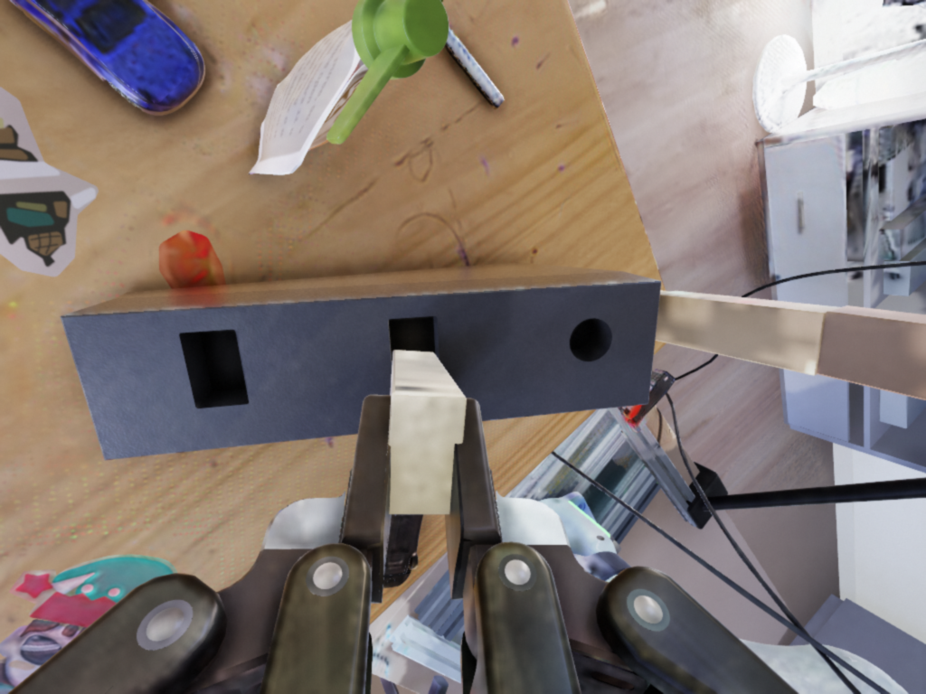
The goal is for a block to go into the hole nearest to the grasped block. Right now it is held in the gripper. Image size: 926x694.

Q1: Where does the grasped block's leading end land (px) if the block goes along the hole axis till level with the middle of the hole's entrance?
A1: x=410, y=379
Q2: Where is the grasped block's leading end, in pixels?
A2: x=411, y=384
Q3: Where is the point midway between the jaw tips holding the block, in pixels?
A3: x=420, y=427
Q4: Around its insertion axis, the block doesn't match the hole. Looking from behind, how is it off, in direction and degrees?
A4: Clockwise by 8°
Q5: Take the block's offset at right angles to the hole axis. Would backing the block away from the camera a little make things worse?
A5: Yes
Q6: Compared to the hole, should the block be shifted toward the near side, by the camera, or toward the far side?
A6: Toward the near side, 10 mm.
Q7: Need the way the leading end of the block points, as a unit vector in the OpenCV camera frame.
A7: [-0.16, -0.12, 0.98]
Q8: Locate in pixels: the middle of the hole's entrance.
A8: x=415, y=354
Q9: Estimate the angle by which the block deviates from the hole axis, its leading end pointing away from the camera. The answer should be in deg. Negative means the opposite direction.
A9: +10
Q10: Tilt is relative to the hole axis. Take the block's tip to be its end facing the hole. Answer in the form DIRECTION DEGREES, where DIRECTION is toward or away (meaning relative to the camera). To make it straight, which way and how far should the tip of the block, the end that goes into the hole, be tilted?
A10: toward 10
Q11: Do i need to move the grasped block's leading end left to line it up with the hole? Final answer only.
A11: no
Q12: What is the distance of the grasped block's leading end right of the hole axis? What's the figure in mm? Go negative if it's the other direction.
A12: -3
